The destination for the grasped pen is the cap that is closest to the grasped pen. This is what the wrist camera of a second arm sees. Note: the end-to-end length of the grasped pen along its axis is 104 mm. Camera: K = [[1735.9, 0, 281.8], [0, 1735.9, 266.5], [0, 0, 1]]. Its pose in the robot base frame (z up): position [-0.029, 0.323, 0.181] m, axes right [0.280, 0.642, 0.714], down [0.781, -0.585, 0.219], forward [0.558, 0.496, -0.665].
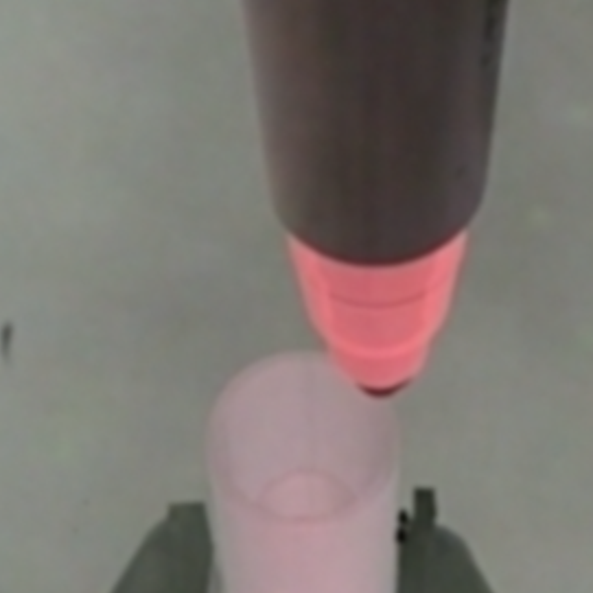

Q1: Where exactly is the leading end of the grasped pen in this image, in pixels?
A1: [383, 384]
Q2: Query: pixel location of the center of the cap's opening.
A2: [302, 437]
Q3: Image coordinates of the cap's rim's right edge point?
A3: [386, 438]
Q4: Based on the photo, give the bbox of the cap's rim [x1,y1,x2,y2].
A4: [219, 361, 385, 517]
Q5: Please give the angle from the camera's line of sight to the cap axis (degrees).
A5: 22°
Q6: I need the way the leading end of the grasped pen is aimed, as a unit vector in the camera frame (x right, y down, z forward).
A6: [0.05, 0.47, 0.88]
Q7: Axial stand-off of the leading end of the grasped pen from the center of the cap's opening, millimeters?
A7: 3.2 mm
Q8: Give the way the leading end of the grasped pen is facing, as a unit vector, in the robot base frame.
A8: [0.87, 0.20, -0.45]
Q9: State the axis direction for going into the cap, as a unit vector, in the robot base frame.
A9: [0.87, 0.18, -0.46]
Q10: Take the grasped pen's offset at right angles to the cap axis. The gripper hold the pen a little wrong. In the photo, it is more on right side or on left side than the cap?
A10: Right side
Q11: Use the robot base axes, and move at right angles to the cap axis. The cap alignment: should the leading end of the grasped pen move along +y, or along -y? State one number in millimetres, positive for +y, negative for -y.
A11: -5.0
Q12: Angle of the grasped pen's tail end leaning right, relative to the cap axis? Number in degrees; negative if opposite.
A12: -1
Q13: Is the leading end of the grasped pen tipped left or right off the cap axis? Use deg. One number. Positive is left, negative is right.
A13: -1
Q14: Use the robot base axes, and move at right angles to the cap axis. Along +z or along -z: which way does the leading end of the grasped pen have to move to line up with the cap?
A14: -z
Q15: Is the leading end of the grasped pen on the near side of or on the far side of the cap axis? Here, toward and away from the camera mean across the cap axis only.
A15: far side
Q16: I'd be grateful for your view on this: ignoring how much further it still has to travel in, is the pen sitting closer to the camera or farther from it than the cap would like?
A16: farther
